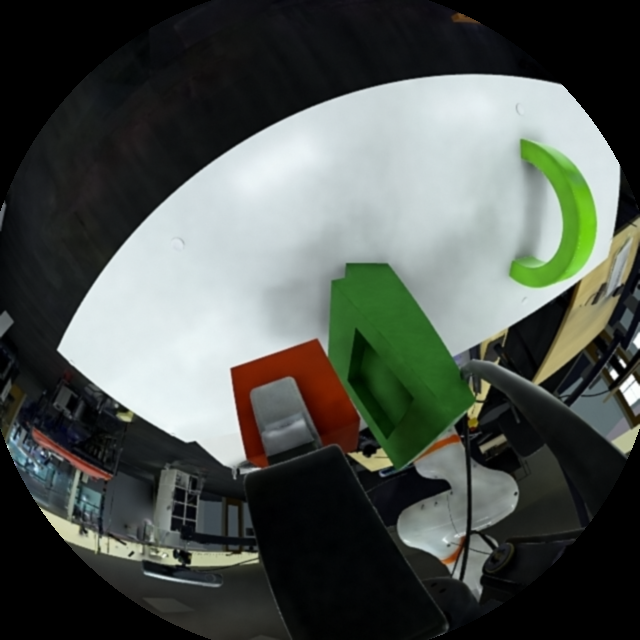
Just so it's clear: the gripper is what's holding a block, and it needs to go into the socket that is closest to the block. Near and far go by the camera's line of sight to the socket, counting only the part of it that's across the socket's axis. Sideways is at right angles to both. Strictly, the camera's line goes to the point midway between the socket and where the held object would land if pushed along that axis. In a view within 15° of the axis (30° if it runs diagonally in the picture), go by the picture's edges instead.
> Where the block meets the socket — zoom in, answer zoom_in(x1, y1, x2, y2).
zoom_in(200, 220, 470, 490)
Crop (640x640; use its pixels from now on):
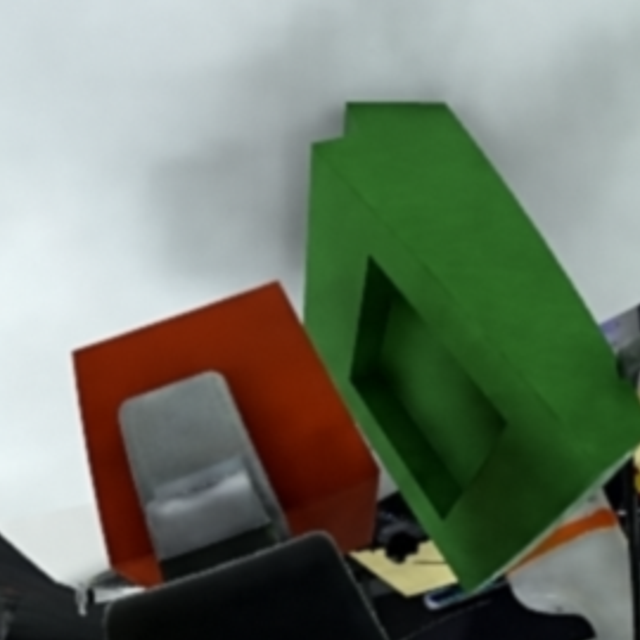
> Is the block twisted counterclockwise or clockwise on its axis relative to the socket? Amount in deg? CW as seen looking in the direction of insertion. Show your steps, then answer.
Across its leading end, its midline runs from [289, 342] to [376, 514]
Matched to the socket, that would run from [289, 343] to [376, 513]
So it's rolled about 0°
Final answer: 0°
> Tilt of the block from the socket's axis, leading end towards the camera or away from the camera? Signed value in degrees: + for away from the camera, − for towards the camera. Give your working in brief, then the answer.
If it were straight, the block would be seen about 73° from end-on
It's seen about 81° from end-on
Its rear end leans 81 - 73 = 8° away from the camera, so its leading end points towards the camera
Final answer: -8
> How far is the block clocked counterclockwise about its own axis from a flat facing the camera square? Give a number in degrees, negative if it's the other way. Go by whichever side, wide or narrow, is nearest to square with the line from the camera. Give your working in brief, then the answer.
Across its leading end, its midline runs from [289, 342] to [376, 514]
Square to the camera, that would run from [289, 323] to [369, 519]
So it's rolled about 27° counterclockwise
Final answer: +27
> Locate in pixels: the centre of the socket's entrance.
[410, 397]
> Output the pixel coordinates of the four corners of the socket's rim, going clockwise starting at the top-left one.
[368, 253], [507, 422], [442, 522], [348, 379]
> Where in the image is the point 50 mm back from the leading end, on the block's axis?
[129, 492]
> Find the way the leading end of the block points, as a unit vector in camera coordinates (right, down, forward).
[0.93, -0.31, 0.20]
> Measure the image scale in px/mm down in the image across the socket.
3.9
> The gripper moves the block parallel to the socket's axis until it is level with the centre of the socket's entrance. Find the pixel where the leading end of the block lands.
[407, 388]
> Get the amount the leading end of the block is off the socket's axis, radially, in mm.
2.4 mm
